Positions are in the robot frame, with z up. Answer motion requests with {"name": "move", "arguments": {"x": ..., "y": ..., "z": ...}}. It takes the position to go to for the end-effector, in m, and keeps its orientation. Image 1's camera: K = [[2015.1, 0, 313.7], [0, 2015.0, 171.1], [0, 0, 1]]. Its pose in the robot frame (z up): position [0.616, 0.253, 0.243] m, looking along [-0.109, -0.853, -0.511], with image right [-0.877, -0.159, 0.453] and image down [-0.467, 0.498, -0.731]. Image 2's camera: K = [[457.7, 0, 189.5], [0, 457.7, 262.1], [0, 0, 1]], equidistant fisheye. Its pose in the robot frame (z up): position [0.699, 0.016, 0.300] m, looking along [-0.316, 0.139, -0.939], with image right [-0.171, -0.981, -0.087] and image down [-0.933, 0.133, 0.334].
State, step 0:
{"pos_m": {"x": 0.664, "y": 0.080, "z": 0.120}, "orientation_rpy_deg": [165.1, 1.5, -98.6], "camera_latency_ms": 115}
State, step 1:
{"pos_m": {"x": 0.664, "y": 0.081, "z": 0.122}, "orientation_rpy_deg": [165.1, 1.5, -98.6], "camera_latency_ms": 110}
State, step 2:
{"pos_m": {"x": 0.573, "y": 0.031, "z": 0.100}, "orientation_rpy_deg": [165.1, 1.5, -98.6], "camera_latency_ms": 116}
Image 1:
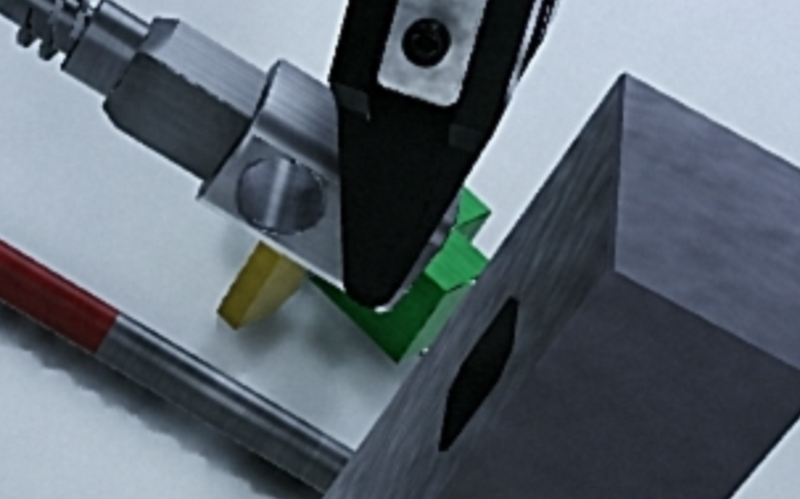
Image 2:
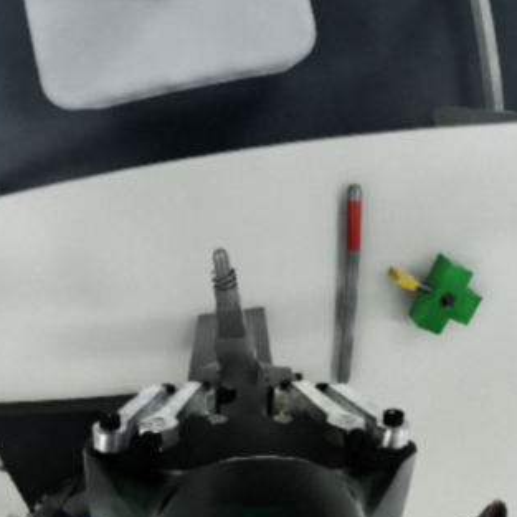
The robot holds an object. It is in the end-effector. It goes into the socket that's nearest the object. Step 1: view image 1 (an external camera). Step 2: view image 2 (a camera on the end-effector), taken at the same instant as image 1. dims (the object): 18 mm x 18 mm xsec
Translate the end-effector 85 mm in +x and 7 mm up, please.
{"name": "move", "arguments": {"x": 0.658, "y": 0.031, "z": 0.107}}
